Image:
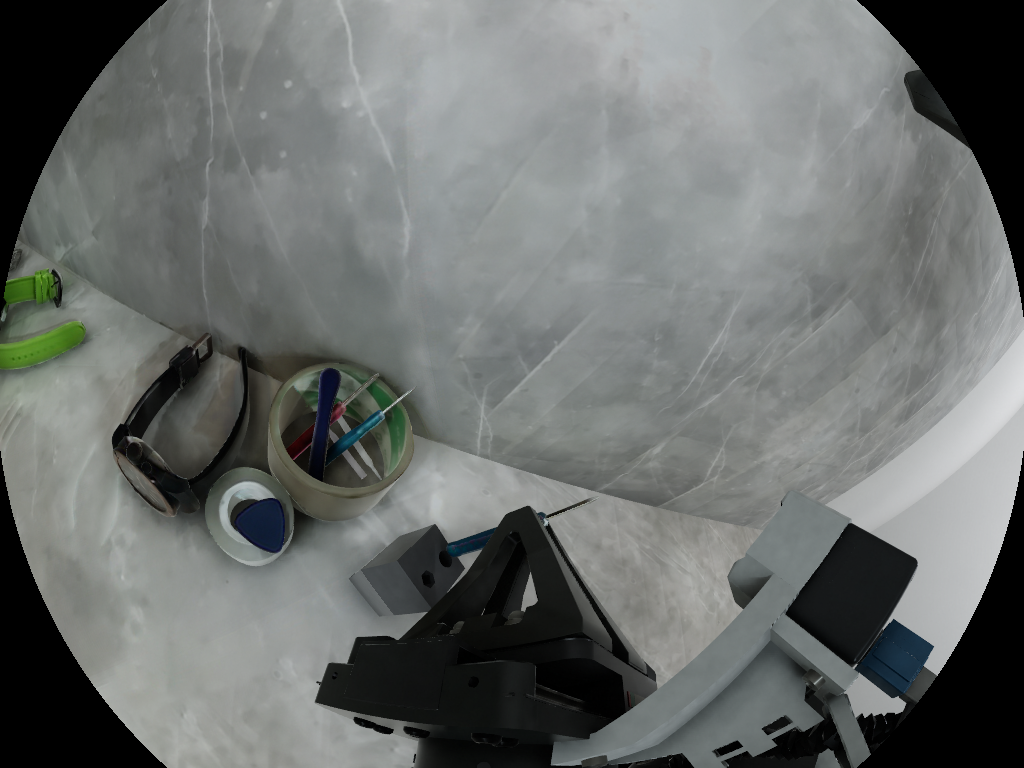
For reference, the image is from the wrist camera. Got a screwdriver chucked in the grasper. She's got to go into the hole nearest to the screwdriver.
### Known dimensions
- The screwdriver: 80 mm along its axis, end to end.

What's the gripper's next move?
Swing the screwdriver's tail end 4° to the near side, pivoting on its leading end. Shift the screwdriver 4 mm toward the bottom of the picture and 3 mm to the near side. Then slide it straight in.
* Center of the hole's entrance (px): [445, 559]
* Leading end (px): [449, 550]
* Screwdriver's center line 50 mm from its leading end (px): [536, 521]
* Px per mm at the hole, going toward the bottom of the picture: 2.0
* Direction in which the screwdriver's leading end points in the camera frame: [-0.84, 0.46, 0.30]
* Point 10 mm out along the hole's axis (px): [460, 555]
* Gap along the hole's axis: 1 mm
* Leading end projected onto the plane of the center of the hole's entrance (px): [447, 551]
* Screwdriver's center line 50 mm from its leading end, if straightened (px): [533, 523]
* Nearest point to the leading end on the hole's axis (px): [447, 558]
